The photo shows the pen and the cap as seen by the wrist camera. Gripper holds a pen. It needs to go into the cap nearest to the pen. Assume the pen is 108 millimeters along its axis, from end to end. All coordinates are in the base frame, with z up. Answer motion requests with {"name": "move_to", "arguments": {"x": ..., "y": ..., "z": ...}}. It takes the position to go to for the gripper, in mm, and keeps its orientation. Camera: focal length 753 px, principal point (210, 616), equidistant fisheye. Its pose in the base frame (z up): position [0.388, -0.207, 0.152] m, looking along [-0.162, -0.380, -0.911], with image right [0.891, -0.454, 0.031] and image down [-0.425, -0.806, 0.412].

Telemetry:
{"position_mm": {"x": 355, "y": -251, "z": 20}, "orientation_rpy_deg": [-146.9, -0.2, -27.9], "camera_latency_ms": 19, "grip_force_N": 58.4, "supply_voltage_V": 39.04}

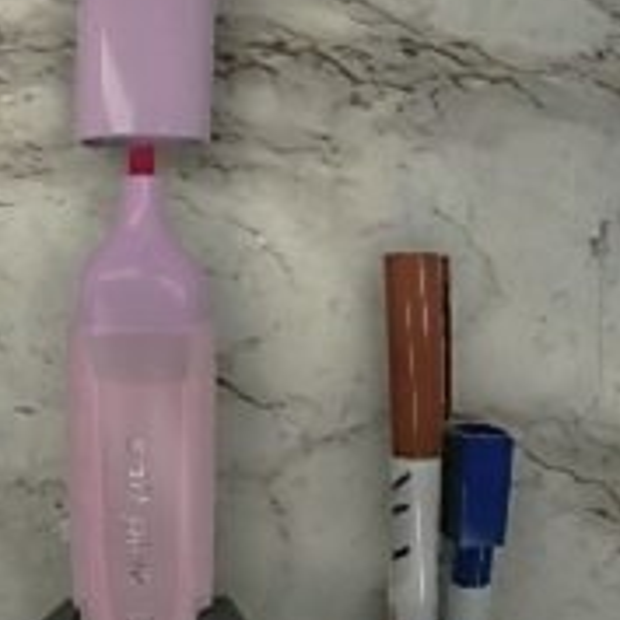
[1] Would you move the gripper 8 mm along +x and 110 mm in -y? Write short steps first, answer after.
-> Now at {"x": 355, "y": -251, "z": 20}
Move by {"x": 8, "y": -110, "z": 0}
x: 355 + 8 = 363
y: -251 - 110 = -361
z: 20 + 0 = 20
So: {"name": "move_to", "arguments": {"x": 363, "y": -361, "z": 20}}

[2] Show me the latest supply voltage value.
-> 39.04 V
